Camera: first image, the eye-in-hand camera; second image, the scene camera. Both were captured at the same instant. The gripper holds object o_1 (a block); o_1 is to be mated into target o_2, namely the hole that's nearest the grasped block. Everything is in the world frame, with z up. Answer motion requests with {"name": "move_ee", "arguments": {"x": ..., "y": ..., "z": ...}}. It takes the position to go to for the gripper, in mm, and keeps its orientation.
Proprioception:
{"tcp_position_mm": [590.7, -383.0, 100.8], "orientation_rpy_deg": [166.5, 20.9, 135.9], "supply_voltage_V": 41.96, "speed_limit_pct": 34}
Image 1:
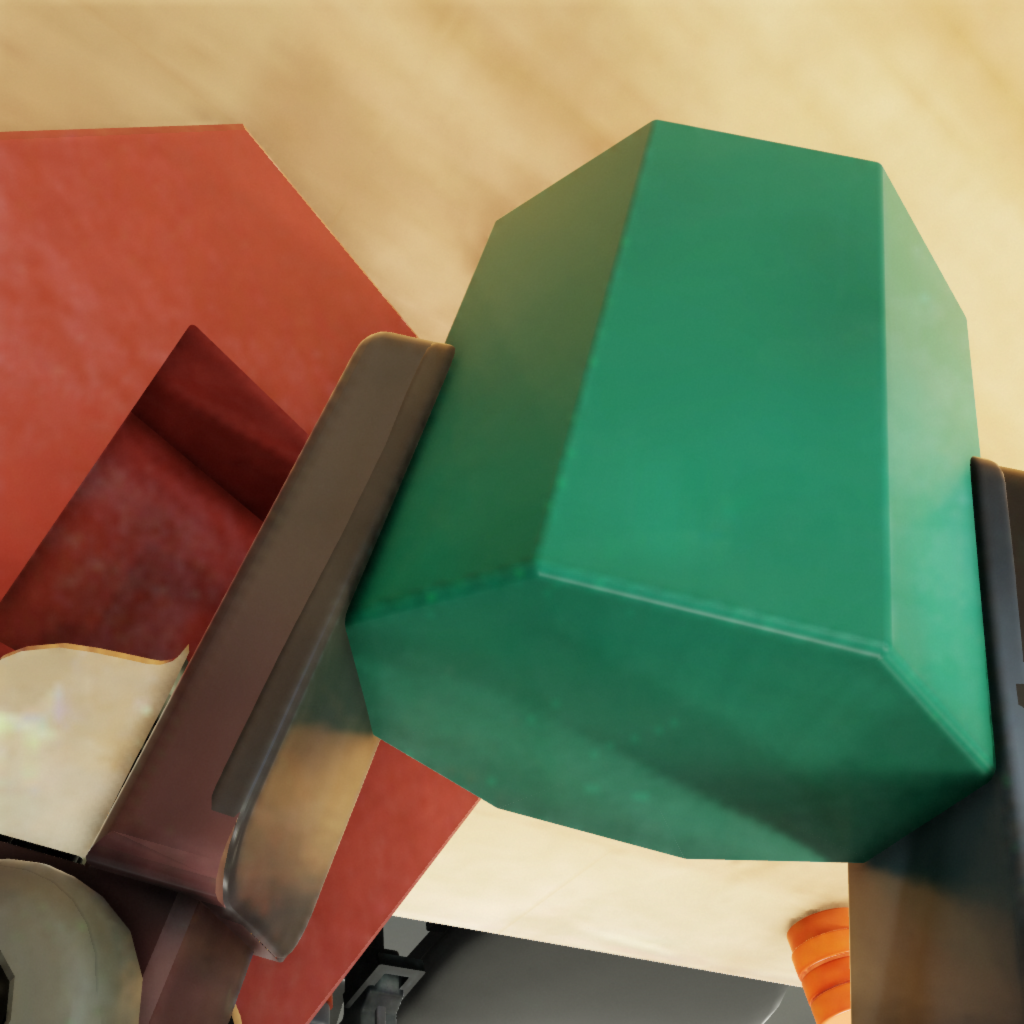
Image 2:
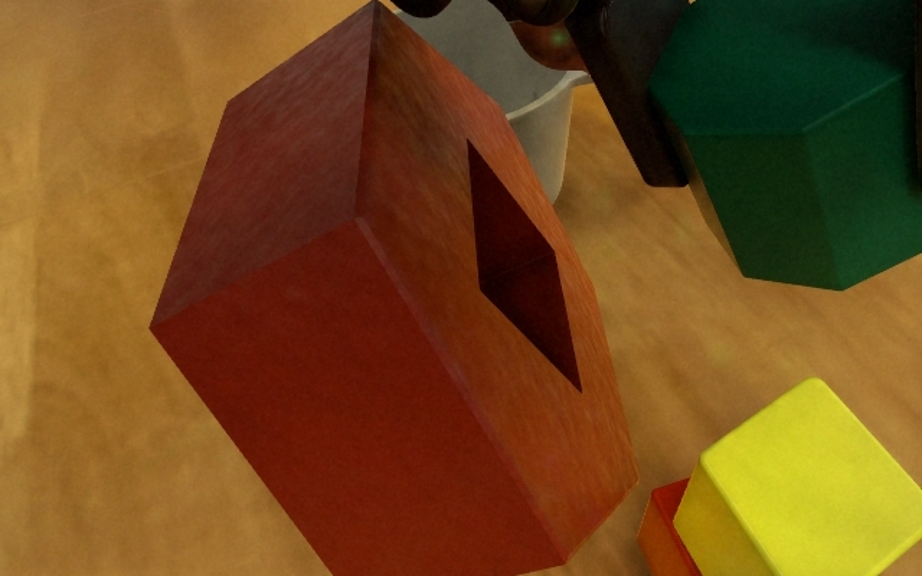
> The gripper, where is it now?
[590.7, -383.0, 100.8]

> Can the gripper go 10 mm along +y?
{"name": "move_ee", "arguments": {"x": 590.7, "y": -373.0, "z": 100.8}}

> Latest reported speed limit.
34%
